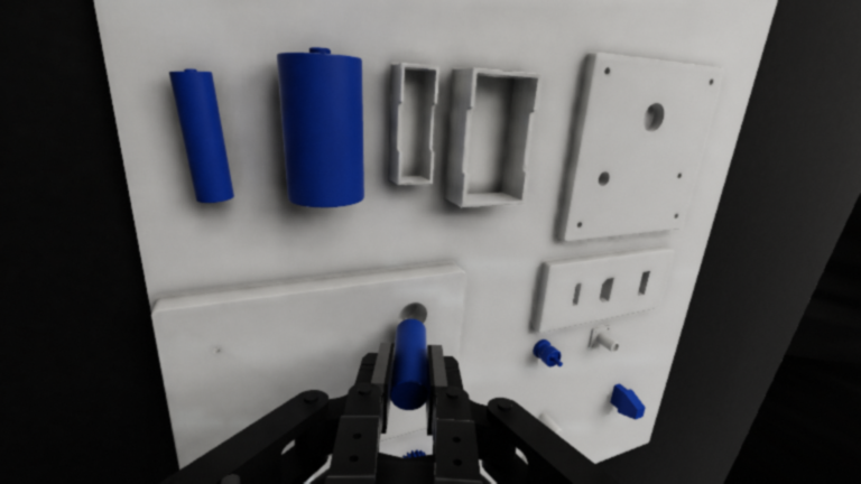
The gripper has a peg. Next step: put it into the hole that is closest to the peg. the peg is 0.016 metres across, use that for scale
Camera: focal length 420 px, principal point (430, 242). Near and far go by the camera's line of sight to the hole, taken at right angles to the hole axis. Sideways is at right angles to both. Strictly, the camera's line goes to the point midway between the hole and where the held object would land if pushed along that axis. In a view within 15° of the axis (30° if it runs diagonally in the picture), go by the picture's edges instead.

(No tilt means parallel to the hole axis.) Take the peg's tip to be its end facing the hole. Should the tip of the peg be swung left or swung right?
It should be swung left.

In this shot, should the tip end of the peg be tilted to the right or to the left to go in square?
It should be tilted to the left.

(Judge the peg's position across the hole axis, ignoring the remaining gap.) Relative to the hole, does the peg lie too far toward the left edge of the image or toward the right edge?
It lies too far toward the left edge.
